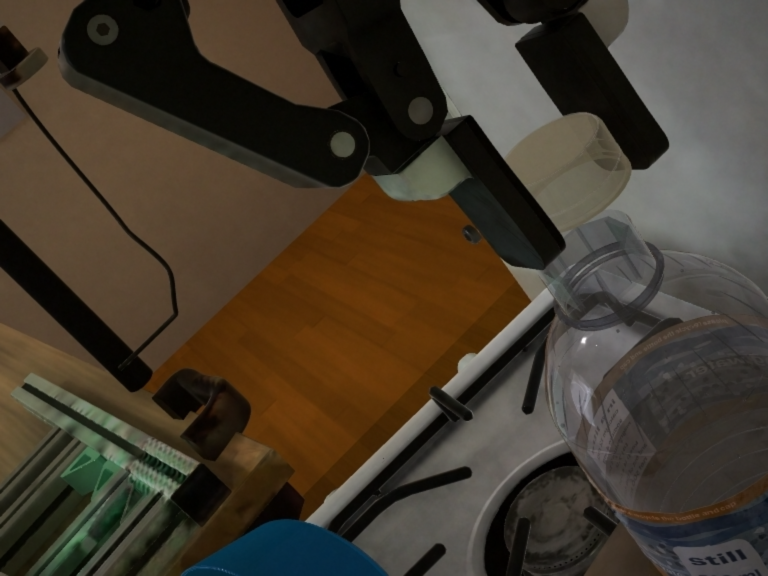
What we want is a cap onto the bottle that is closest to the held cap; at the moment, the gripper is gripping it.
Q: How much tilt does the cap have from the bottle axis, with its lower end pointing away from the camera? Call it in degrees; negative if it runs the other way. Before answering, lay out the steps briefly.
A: Lower end at (575, 194)
10 mm back along its center line: (553, 160)
If it were straight, that would be at (554, 161)
The difference has a component of 0.8 px away from the camera
At about 2.07 px/mm, that's 0.8 / 2.07 = 0.4 mm
Its tail end leans asin(0.4 / 10) = 2° that way, so its lower end points towards the camera
So: -2

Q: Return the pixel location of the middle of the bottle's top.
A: (585, 249)

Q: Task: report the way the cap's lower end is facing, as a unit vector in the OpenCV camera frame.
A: [0.56, 0.71, 0.42]

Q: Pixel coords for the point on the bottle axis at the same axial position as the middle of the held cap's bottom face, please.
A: (556, 206)

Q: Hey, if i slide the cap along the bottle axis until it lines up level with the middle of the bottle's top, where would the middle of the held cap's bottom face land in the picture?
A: (603, 238)
